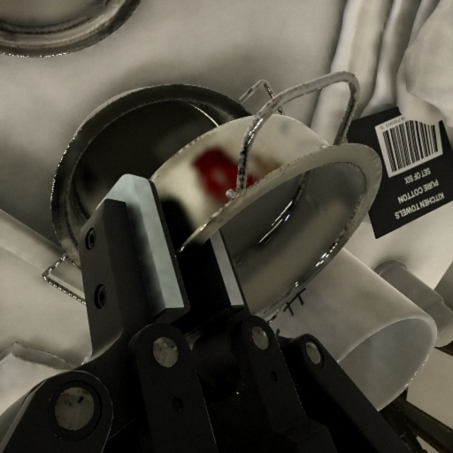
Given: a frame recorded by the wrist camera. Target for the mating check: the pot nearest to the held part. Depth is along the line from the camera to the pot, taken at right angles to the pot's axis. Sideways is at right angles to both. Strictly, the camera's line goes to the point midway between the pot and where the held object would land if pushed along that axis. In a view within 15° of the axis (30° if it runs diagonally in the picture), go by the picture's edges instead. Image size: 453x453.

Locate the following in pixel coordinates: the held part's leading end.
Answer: (219, 211)
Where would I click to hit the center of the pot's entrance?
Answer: (178, 205)
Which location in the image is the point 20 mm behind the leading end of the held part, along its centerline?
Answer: (250, 248)
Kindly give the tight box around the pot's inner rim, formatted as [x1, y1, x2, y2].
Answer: [65, 98, 268, 288]
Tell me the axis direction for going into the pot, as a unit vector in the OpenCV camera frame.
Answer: [-0.40, -0.47, 0.79]
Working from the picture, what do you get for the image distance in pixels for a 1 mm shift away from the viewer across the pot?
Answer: 2.0
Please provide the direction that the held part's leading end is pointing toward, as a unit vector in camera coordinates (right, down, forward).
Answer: [-0.56, -0.68, 0.48]
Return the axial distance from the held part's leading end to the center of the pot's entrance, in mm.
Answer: 25.4
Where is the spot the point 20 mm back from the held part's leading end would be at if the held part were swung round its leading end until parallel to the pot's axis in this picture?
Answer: (242, 237)
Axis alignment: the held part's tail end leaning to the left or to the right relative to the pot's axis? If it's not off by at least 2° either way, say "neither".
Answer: neither
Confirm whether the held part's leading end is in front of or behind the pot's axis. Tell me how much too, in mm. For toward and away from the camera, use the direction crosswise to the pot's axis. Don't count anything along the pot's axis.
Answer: 1.8 mm in front
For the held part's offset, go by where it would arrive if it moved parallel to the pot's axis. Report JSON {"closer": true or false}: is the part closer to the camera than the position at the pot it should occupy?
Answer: {"closer": true}
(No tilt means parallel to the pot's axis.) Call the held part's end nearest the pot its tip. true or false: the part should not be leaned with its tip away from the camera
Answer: false
